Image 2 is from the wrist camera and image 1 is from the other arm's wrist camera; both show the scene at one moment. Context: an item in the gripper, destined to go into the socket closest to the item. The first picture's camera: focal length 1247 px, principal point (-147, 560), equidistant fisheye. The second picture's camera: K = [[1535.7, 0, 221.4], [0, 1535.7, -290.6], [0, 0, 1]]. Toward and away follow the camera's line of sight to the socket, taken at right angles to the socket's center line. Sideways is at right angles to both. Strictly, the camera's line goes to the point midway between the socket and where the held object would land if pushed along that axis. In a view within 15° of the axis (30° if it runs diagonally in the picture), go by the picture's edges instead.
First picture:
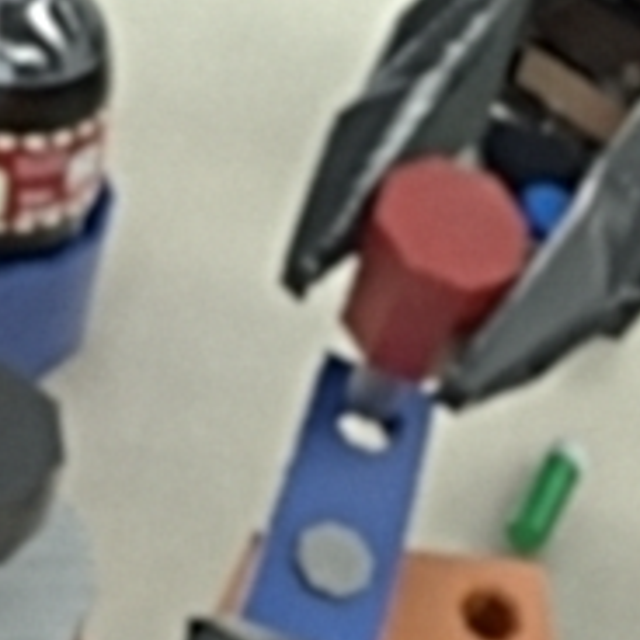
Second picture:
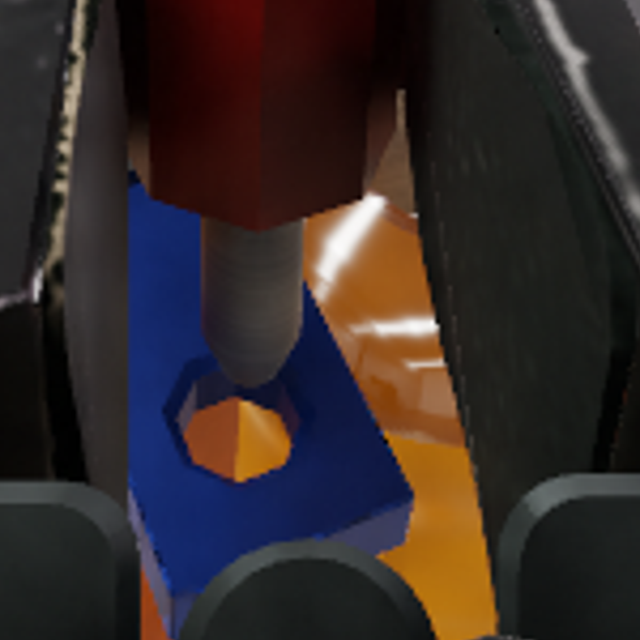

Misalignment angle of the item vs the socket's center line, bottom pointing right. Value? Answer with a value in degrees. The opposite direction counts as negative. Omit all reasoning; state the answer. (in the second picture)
2
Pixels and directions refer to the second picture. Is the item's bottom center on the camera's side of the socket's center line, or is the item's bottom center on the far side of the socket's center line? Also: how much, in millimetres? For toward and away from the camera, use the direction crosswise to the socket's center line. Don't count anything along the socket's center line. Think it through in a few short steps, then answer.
The second picture: bottom at (249, 364), socket at (239, 413)
The first picture: bottom at (365, 412), socket at (370, 418)
Let g be the gap along the axis, d the offset away from the second picture's camera, and s the offset to the right in the second picture
s ≈ 0.5 mm
In the second picture it looks 3.2 mm out along the axis: 0.5 g + 0.87 d = 3.2
In the first picture it looks 0.5 mm out along the axis: 0.68 g - 0.7 d + 0.22 s = 0.5
Solving: g = 2.7 mm, d = 2.1 mm
Answer: far side, 2.1 mm
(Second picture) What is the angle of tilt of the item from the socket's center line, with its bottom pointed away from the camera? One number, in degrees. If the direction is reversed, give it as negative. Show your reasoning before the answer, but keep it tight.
If it were straight, the item would be seen about 31° from end-on
It's seen about 41° from end-on
Its upper end leans 41 - 31 = 10° away from the camera, so its bottom points towards the camera
Answer: -10
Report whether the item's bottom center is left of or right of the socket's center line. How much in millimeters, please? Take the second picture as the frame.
right, 0.5 mm
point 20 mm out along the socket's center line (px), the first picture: (419, 324)
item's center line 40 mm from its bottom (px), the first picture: (449, 230)
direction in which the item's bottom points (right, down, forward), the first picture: [0.11, 0.39, 0.91]
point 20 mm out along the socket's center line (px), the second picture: (251, 241)
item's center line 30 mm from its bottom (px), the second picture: (257, 26)
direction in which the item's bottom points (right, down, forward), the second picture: [-0.01, 0.90, 0.44]
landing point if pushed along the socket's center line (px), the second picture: (248, 385)
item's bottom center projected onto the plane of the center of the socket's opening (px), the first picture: (359, 423)
